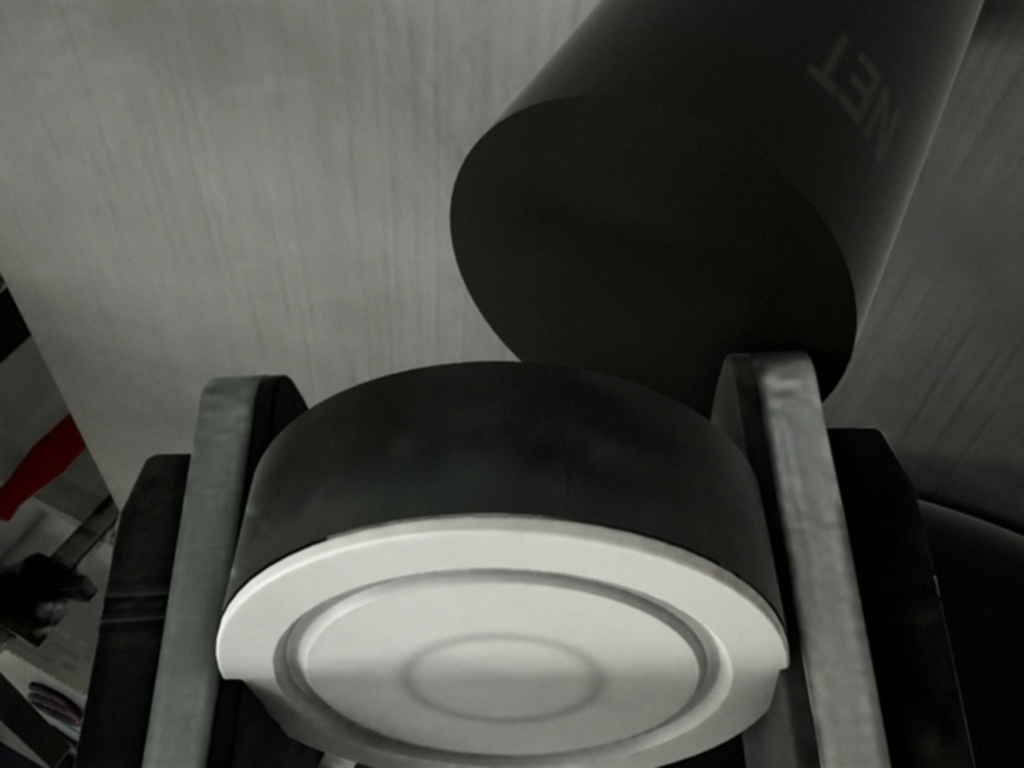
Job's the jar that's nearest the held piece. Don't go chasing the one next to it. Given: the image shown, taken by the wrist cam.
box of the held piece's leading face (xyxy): [250, 361, 760, 647]
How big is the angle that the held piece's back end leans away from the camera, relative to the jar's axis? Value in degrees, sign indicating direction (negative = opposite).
-9
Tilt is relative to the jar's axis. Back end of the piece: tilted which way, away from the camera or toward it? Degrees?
Toward the camera, 9°
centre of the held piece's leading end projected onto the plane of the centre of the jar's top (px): [631, 315]
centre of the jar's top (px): [636, 292]
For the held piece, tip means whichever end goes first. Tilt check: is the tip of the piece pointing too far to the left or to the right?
left
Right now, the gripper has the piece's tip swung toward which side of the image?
Left
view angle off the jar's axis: 46°
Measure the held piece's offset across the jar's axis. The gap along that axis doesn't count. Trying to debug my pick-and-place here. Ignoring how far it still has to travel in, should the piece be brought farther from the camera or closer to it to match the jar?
Closer
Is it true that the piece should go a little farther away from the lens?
No
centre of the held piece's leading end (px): [506, 531]
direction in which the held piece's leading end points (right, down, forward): [0.02, -0.75, 0.66]
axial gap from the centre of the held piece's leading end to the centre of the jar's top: 0.0271 m
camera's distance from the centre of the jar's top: 9.3 cm
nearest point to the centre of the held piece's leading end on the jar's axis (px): [507, 511]
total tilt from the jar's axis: 25°
